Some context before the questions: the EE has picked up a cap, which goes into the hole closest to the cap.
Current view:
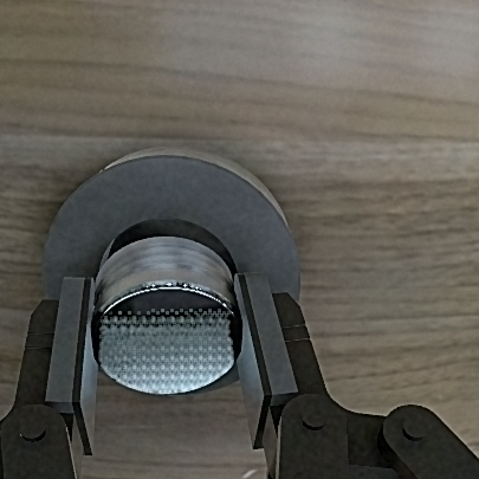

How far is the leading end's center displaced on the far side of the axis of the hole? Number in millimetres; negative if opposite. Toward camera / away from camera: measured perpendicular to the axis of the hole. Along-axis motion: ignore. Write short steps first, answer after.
Leading end at (164, 295), hole at (167, 285)
Gap along the axis ≈ 6.1 mm
Pushed straight in, it lands at (167, 286)
Its miss has a component of 1.1 px to the far side
Scale that way ≈ 3.5 px/mm
Offset = 1.1 / 3.5 = 0.3 mm
Answer: +0.3
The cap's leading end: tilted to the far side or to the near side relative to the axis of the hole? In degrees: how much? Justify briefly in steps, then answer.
Leading end at (164, 295)
10 mm back along its center line: (165, 320)
If it were straight, that would be at (159, 310)
The difference has a component of 8.3 px to the far side
At about 3.78 px/mm, that's 8.3 / 3.78 = 2.2 mm
Its back end leans asin(2.2 / 10) = 13° that way, so its leading end points to the near side
Answer: near side, 13 degrees
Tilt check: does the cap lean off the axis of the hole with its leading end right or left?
left
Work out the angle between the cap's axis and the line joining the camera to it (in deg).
38 degrees
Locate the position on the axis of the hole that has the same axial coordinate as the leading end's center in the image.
(165, 294)
